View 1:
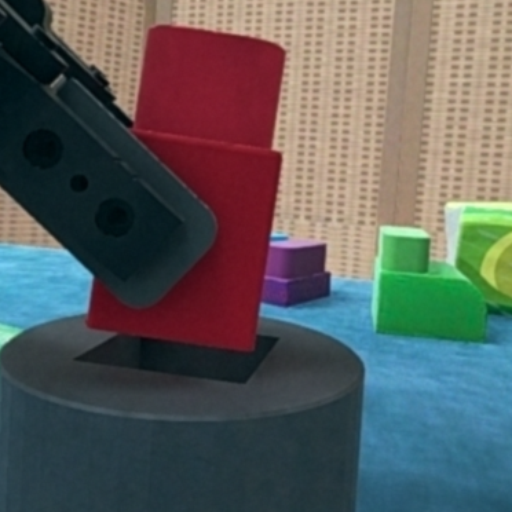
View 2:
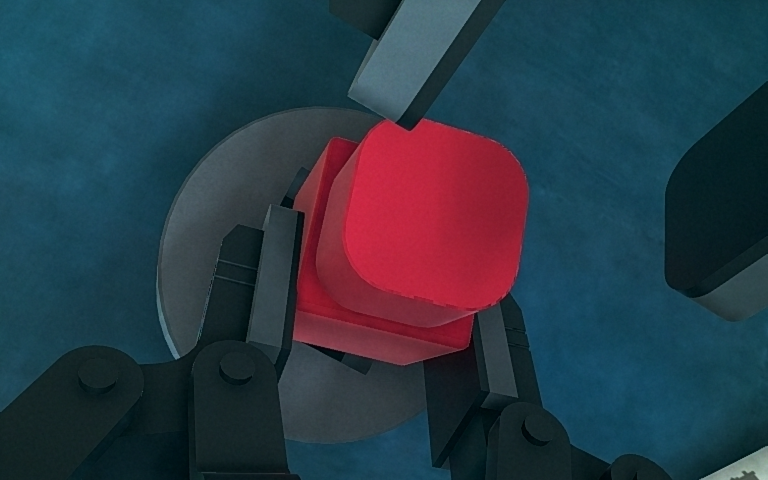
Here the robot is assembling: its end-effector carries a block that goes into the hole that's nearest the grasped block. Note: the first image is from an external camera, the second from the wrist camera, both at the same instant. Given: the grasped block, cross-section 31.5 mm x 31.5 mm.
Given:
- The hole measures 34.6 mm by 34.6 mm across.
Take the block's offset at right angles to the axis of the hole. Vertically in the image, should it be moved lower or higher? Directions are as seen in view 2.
Higher

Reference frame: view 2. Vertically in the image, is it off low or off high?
Low

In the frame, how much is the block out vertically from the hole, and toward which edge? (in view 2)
2 mm, toward the bottom edge

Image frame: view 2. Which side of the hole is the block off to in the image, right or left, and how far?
Right, 3 mm

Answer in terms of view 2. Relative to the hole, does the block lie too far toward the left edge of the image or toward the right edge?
It lies too far toward the right edge.

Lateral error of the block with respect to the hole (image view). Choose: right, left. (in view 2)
Right

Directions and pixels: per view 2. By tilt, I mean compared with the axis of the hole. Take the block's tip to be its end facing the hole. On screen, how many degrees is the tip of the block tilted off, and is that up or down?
5°, down

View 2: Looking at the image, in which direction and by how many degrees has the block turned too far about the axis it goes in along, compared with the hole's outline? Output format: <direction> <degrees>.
counterclockwise 14

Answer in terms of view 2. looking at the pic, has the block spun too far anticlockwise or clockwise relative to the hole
anticlockwise

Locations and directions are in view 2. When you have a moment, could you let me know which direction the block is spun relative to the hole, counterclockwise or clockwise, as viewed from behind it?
Counterclockwise
